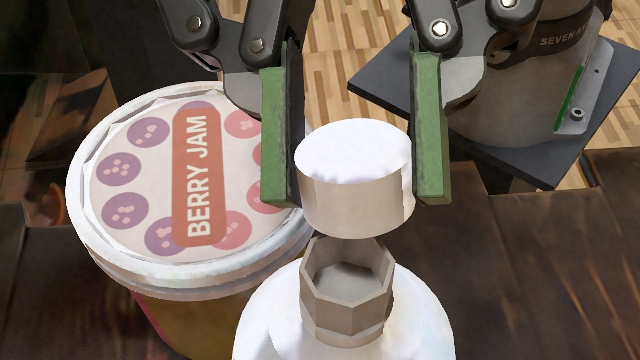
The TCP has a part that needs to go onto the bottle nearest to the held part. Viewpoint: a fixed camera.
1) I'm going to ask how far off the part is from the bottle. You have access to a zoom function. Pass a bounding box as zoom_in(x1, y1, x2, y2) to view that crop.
zoom_in(180, 80, 440, 340)
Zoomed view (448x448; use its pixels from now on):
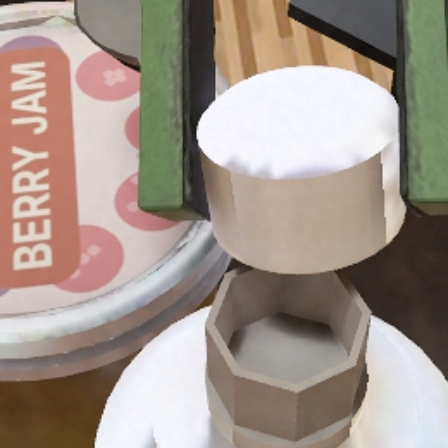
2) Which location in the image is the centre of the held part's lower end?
(307, 212)
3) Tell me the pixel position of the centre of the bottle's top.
(288, 318)
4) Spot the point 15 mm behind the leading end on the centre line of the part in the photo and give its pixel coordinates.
(299, 138)
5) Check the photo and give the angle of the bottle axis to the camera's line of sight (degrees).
33
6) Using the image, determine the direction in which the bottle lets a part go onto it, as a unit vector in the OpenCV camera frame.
[0.01, 0.64, 0.77]
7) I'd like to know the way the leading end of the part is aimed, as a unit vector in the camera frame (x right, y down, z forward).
[0.12, 0.82, 0.55]
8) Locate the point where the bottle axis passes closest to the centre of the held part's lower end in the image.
(289, 296)
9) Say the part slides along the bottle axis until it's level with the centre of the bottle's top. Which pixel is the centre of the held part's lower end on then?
(306, 235)
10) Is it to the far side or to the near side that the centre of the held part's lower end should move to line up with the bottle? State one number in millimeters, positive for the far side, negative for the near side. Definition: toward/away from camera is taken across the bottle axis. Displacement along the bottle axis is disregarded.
-17
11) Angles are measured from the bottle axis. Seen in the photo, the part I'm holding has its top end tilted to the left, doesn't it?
Yes
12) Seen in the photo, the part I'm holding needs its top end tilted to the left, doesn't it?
No
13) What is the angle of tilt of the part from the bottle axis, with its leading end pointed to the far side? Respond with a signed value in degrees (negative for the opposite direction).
-16
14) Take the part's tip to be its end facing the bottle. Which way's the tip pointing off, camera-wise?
Toward the camera.
